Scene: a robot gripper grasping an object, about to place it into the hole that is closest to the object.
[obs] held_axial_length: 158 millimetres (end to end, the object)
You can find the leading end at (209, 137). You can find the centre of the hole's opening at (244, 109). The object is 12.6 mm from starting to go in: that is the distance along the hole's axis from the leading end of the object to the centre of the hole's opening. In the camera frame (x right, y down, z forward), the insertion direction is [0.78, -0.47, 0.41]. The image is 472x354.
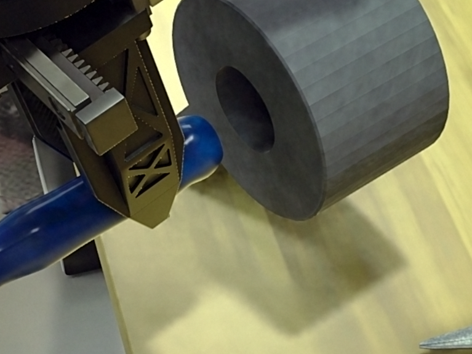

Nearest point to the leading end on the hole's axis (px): (209, 129)
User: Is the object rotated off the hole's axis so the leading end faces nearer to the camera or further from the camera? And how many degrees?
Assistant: 0.5 deg nearer
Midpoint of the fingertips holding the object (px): (119, 201)
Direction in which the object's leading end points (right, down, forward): [0.78, -0.48, 0.40]
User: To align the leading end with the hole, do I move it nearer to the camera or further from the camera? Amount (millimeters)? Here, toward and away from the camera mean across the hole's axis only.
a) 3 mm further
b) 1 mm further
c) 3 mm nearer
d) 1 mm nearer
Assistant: c
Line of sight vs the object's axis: 67.5 deg
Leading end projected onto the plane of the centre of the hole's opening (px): (244, 118)
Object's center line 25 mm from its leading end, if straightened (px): (137, 178)
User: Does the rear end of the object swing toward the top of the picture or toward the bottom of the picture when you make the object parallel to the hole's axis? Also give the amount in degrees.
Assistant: 0.4 deg up
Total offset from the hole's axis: 3 mm
